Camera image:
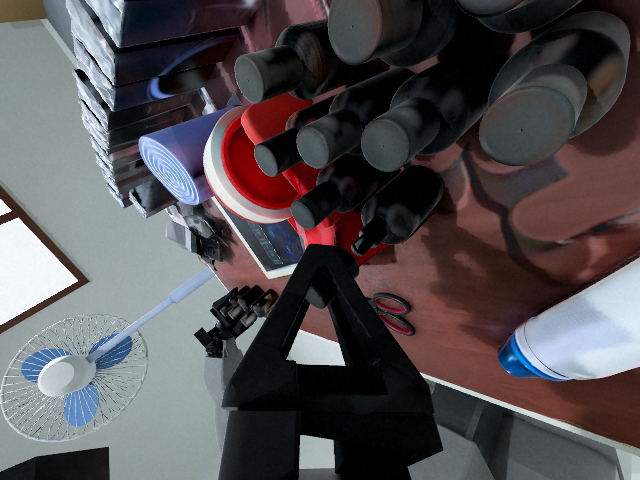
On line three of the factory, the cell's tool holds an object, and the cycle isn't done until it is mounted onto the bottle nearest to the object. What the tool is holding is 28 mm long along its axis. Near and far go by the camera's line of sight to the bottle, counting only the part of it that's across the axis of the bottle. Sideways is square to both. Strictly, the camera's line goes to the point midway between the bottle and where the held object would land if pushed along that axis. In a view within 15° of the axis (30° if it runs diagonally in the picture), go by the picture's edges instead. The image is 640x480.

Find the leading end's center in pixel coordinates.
[345, 261]

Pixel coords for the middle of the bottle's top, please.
[357, 250]

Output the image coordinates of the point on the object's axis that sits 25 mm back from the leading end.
[314, 289]

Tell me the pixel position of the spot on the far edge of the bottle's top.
[354, 253]

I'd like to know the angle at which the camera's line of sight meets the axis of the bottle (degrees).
54 degrees

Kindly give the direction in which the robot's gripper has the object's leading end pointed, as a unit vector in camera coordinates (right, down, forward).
[0.68, -0.52, 0.52]

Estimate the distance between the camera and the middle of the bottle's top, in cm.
15.6 cm

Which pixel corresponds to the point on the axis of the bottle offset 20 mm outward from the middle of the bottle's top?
[336, 271]

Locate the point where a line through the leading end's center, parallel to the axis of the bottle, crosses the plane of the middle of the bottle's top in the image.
[356, 250]

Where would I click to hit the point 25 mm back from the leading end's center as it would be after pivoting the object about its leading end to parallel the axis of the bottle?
[316, 291]

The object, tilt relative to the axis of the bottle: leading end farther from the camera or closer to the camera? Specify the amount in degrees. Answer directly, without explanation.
0 degrees

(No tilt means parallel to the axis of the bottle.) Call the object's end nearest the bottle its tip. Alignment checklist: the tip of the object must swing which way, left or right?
left

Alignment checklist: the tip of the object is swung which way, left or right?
right

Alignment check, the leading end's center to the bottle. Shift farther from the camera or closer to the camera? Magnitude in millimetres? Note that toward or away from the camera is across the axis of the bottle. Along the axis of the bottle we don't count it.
0 mm
